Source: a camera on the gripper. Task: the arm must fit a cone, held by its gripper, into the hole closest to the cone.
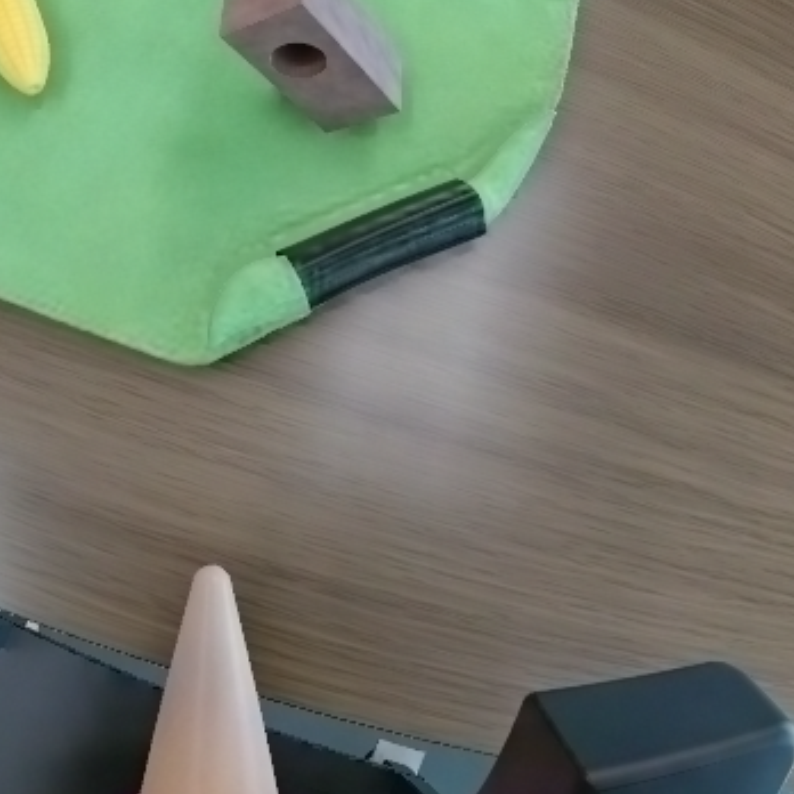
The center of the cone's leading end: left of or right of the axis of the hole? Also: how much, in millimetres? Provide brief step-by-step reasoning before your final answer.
Leading end at (212, 565), hole at (298, 60)
Gap along the axis ≈ 104.4 mm
Pushed straight in, it lands at (261, 56)
Its miss has a component of 37.4 px left
Scale that way ≈ 4.62 px/mm
Offset = 37.4 / 4.62 = 8.1 mm
So: left, 8.1 mm
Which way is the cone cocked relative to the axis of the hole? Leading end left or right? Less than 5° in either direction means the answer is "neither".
neither
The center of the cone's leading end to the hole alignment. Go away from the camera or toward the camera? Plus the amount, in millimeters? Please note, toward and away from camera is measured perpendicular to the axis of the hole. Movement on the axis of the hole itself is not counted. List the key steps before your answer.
Leading end at (212, 565), hole at (298, 60)
Gap along the axis ≈ 104.4 mm
Pushed straight in, it lands at (261, 56)
Its miss has a component of 1.4 px toward the camera
Scale that way ≈ 2.84 px/mm
Offset = 1.4 / 2.84 = 0.5 mm
So: away, 0.5 mm
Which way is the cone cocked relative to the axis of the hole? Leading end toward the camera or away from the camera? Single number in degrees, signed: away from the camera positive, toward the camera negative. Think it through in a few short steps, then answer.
If it were straight, the cone would be seen about 89° from end-on
It's seen about 105° from end-on
Its back end leans 105 - 89 = 16° away from the camera, so its leading end points toward the camera
So: -16
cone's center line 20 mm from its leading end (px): (210, 673)
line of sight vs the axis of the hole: 51°
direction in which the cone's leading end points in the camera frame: [0.02, -1.00, 0.09]
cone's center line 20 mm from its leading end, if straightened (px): (200, 680)
